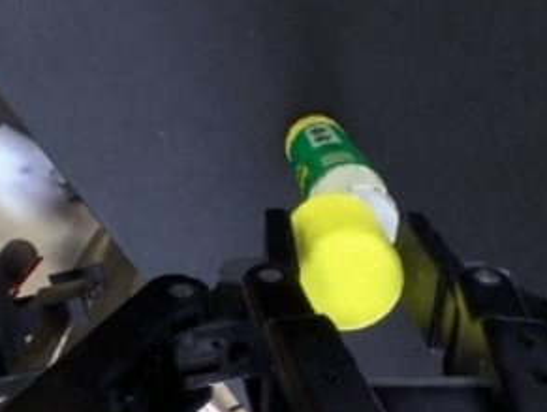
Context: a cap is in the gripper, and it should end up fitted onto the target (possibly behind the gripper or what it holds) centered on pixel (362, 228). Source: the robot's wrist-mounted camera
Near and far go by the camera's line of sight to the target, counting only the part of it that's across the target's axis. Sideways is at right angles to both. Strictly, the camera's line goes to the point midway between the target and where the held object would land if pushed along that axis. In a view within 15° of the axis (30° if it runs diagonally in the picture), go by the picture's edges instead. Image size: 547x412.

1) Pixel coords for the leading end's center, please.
(332,238)
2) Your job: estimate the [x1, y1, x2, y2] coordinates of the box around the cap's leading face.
[283, 192, 381, 281]
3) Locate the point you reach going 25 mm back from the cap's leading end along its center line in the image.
(346,276)
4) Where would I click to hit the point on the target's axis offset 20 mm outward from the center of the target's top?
(377,254)
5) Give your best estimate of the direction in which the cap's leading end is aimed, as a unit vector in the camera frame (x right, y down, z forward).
[-0.03, -0.34, 0.94]
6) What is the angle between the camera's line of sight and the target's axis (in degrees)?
26°
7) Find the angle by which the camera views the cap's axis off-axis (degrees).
26°
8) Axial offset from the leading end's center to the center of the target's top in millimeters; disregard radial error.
10.0 mm
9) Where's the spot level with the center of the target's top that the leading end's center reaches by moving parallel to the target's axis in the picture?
(327,226)
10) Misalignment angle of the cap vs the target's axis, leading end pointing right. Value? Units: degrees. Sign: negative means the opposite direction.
1
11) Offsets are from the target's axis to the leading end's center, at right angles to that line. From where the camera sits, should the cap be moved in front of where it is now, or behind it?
behind
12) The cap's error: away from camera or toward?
Toward the camera.
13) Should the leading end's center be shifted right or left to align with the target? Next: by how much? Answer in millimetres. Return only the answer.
Right, 10.3 mm
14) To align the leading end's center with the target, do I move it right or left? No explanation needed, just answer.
Right
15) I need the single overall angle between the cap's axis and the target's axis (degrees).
1°
